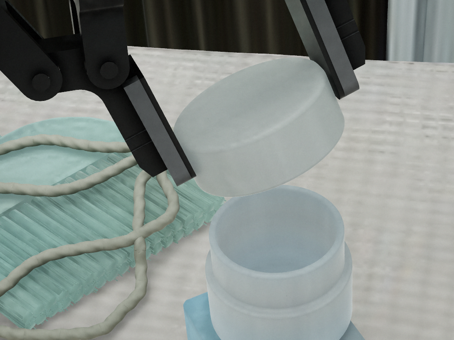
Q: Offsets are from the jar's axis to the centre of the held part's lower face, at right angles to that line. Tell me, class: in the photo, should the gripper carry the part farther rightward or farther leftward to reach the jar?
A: It should carry it farther rightward.

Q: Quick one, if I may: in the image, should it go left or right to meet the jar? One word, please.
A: right

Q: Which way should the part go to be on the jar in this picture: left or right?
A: right

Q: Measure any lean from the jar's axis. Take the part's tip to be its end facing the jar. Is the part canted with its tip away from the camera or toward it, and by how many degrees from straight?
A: Tip toward the camera, 10°

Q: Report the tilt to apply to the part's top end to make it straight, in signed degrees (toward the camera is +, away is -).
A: +10°

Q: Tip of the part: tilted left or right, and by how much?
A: Right by 19°
